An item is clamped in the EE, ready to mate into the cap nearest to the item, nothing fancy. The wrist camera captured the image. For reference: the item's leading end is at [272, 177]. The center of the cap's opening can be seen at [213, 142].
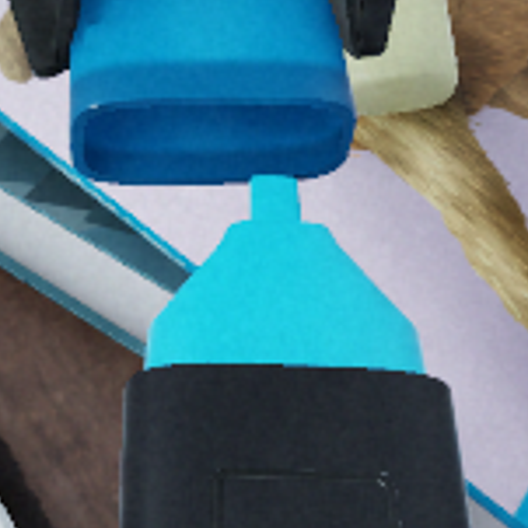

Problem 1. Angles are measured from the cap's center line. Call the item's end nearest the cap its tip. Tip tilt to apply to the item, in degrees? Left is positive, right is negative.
+3°
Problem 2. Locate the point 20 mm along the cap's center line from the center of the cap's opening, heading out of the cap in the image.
[230, 328]
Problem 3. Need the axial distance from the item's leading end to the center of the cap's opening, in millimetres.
1.9 mm
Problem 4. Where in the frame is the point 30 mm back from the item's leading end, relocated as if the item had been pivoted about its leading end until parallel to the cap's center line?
[308, 471]
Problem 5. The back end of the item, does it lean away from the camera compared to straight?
No
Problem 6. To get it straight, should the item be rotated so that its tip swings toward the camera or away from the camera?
Toward the camera
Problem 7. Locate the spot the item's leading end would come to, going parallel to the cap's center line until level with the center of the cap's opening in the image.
[271, 162]
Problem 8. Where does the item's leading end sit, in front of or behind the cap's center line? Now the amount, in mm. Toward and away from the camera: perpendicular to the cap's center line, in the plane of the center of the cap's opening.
behind, 4.0 mm
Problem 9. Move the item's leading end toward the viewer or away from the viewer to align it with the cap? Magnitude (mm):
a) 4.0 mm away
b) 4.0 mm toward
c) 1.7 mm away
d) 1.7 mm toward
b
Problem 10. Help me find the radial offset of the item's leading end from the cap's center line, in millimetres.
6.6 mm
